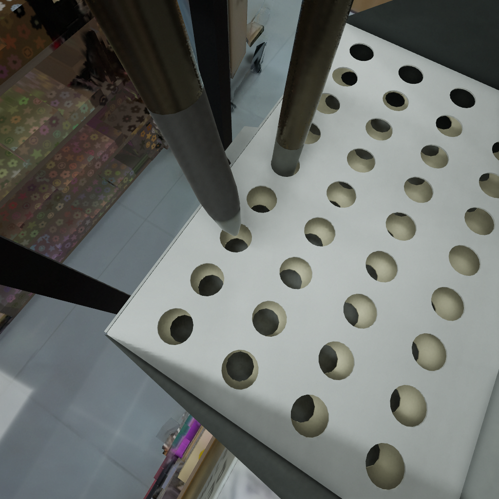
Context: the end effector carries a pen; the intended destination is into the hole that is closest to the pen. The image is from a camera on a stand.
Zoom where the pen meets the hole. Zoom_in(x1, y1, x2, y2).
zoom_in(170, 180, 300, 310)
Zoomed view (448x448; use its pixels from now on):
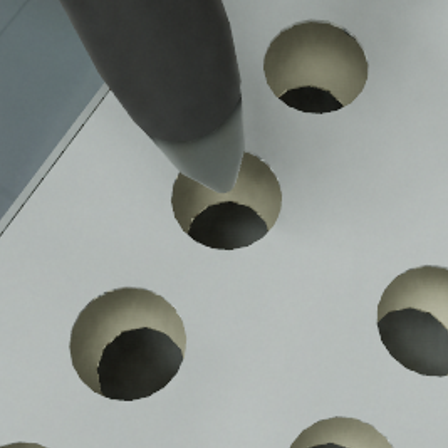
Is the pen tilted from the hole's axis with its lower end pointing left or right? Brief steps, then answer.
Lower end at [223, 182]
20 mm back along its center line: [168, 55]
If it were straight, that would be at [220, 86]
The difference has a component of 51.2 px left
At about 12.98 px/mm, that's 51.2 / 12.98 = 3.9 mm
Its rear end leans asin(3.9 / 20) = 11° that way, so its lower end points right
Final answer: Right
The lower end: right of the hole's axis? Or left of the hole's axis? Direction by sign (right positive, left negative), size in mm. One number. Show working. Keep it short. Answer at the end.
Lower end at [223, 182], hole at [226, 197]
Gap along the axis ≈ 11.7 mm
Pushed straight in, it lands at [225, 223]
Its miss has a component of 2.3 px left
Scale that way ≈ 9.34 px/mm
Offset = 2.3 / 9.34 = 0.2 mm
Final answer: -0.2
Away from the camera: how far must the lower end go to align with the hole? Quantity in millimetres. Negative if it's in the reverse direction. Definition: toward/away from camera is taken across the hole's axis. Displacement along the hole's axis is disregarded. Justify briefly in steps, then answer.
Lower end at [223, 182], hole at [226, 197]
Gap along the axis ≈ 11.7 mm
Pushed straight in, it lands at [225, 223]
Its miss has a component of 25.7 px toward the camera
Scale that way ≈ 8.77 px/mm
Offset = 25.7 / 8.77 = 2.9 mm
Final answer: +2.9
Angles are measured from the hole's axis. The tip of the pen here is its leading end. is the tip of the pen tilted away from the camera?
no
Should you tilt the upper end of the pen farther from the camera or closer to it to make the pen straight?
closer
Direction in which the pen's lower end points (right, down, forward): [0.17, 0.44, 0.88]
